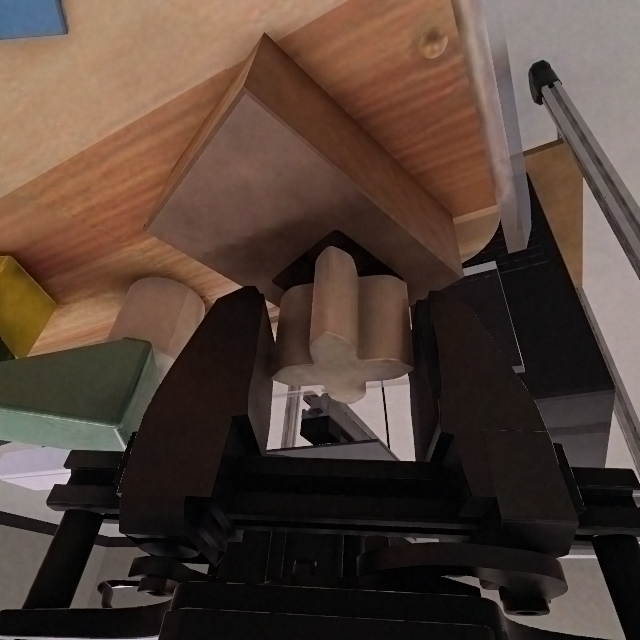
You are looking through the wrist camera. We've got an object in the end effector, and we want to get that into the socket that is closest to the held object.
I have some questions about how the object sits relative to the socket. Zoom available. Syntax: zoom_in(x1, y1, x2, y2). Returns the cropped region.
zoom_in(220, 170, 480, 430)
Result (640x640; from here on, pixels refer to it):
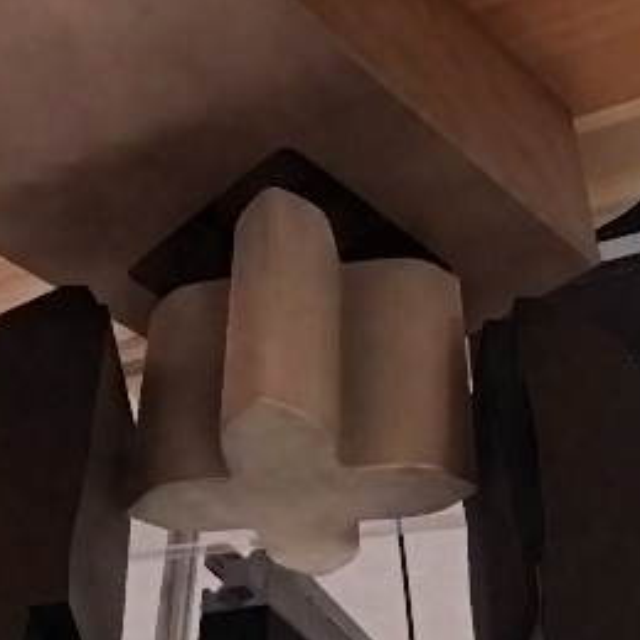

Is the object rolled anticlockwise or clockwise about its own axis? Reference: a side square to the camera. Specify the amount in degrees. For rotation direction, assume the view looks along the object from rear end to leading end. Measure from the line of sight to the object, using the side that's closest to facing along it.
clockwise, 33.8°

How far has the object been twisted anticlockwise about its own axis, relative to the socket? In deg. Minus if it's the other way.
9.3

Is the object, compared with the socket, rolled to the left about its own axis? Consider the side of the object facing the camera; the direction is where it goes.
yes

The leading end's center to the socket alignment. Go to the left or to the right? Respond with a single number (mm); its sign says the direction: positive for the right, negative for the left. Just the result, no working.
-1.5

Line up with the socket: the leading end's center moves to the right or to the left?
left

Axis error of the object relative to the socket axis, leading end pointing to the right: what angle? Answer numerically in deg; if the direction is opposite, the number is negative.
-1.0

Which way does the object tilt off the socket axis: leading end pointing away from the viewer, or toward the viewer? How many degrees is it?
toward, 1.1°

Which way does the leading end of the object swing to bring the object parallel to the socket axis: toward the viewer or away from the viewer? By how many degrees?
away, 1.1°

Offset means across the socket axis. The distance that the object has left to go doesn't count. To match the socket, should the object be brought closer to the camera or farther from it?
Closer

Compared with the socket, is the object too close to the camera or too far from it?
Too far

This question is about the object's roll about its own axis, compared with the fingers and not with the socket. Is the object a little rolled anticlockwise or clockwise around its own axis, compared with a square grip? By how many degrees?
clockwise, 34.8°

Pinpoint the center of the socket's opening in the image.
(287, 273)

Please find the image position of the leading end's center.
(299, 298)

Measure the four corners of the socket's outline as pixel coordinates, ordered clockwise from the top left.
(121, 274), (285, 141), (458, 272), (288, 374)

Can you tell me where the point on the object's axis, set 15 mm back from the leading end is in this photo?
(297, 416)

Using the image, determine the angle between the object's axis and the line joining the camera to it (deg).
50.1°

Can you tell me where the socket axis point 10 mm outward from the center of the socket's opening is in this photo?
(283, 346)

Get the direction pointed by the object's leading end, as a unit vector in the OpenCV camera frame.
[0.05, -0.81, 0.58]

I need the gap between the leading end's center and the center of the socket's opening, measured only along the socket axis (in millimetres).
2.2 mm

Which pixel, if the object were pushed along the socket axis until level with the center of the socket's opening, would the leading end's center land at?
(300, 283)
